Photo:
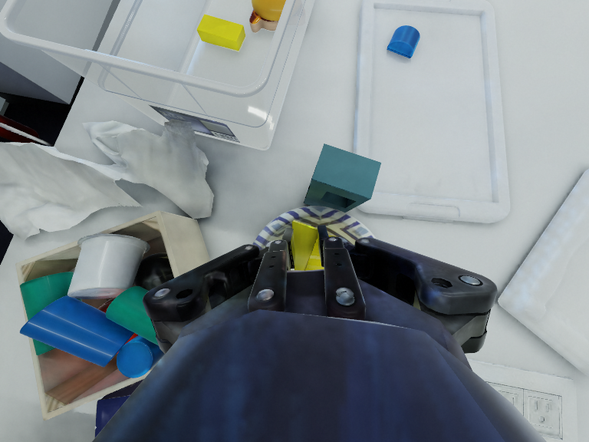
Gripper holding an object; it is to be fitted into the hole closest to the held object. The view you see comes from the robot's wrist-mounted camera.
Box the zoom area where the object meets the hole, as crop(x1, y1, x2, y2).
crop(240, 140, 380, 280)
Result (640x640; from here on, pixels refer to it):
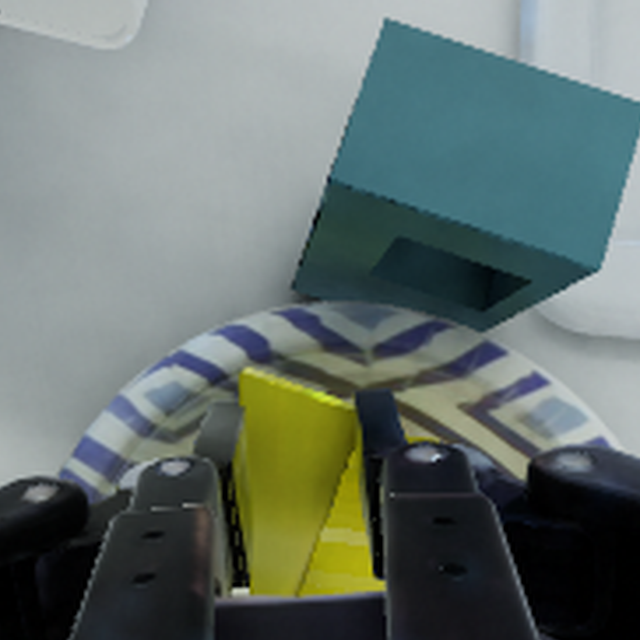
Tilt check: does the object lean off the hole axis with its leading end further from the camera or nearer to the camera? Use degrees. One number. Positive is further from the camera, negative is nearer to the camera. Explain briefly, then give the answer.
If it were straight, the object would be seen about 83° from end-on
It's seen about 92° from end-on
Its back end leans 92 - 83 = 9° further from the camera, so its leading end points nearer to the camera
So: -9
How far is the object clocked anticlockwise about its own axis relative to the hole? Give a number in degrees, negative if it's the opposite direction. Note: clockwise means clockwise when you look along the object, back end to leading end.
1
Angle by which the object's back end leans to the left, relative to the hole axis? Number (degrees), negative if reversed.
2
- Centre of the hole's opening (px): [443, 277]
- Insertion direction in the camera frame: [0.32, -0.94, 0.13]
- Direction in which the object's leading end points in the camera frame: [0.34, -0.94, -0.04]
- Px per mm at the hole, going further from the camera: 1.5
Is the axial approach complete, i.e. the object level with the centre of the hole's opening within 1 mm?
No
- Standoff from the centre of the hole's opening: 33.3 mm
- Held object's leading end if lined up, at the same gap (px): [397, 423]
